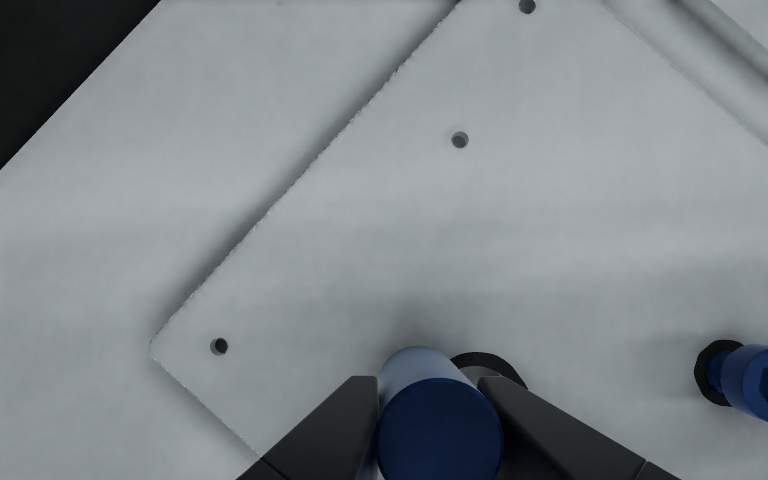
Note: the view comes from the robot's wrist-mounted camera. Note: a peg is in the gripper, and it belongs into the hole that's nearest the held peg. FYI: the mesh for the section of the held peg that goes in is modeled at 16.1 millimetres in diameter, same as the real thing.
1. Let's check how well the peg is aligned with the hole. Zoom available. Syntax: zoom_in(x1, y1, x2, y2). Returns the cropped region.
zoom_in(300, 190, 590, 480)
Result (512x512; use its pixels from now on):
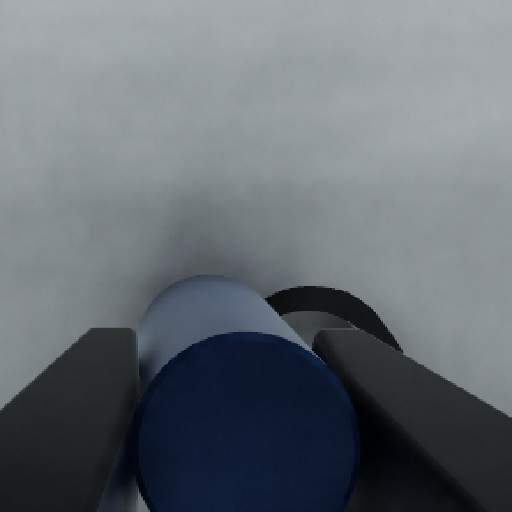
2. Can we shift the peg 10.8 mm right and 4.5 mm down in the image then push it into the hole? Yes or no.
Yes. It's already straight, so go ahead.
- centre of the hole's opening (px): (308, 390)
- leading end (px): (208, 348)
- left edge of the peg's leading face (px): (134, 348)
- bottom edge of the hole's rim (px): (309, 471)
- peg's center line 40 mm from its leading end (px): (235, 418)
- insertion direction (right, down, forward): [-0.02, 0.06, 1.00]
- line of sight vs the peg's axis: 8°
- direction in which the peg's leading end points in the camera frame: [0.00, 0.07, 1.00]
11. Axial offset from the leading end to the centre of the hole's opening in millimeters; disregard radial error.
Unclear when looking along the axis: about 0 to 12 mm. A look from the side would settle it.
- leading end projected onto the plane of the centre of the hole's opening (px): (208, 348)
